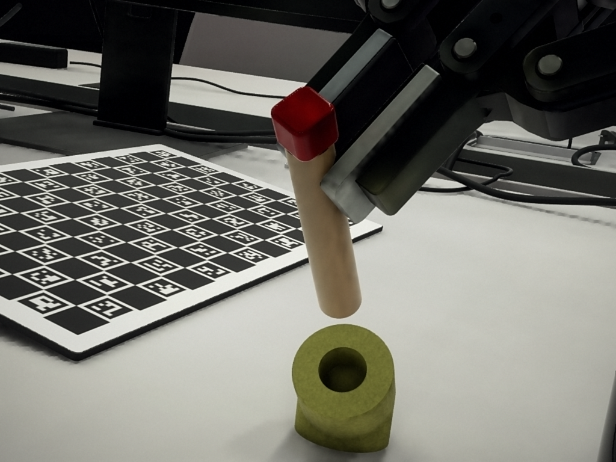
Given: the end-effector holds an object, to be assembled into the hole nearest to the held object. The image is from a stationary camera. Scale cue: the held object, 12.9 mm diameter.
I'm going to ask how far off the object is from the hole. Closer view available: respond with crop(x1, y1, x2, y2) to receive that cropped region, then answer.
crop(210, 172, 500, 462)
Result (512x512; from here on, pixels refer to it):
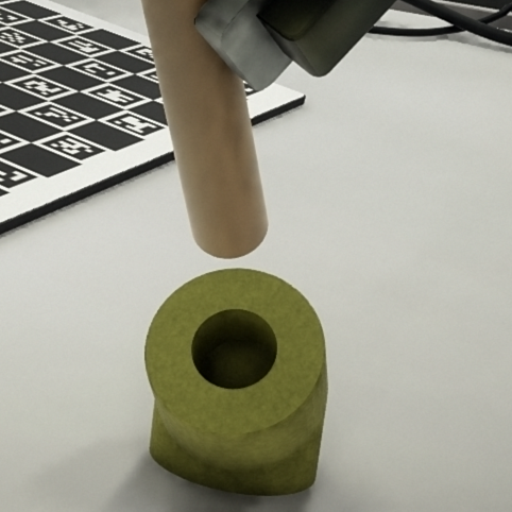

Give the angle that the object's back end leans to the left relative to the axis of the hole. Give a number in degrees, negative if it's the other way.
1

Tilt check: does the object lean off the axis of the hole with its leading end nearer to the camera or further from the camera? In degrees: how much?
0°

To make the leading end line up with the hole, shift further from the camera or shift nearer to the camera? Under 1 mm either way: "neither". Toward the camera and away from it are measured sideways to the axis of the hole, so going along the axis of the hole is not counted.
Nearer

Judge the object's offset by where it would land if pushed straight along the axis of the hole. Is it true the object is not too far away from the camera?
No

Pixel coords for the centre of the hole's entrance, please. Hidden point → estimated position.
(234, 348)

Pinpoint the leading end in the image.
(229, 224)

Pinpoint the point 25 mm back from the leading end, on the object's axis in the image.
(214, 146)

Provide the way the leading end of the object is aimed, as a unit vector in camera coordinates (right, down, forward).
[0.13, 0.54, 0.83]

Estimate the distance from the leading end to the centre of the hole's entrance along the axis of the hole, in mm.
43.2

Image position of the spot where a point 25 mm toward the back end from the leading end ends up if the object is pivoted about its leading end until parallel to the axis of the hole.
(216, 146)

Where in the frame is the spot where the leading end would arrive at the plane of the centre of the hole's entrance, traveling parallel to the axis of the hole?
(247, 331)
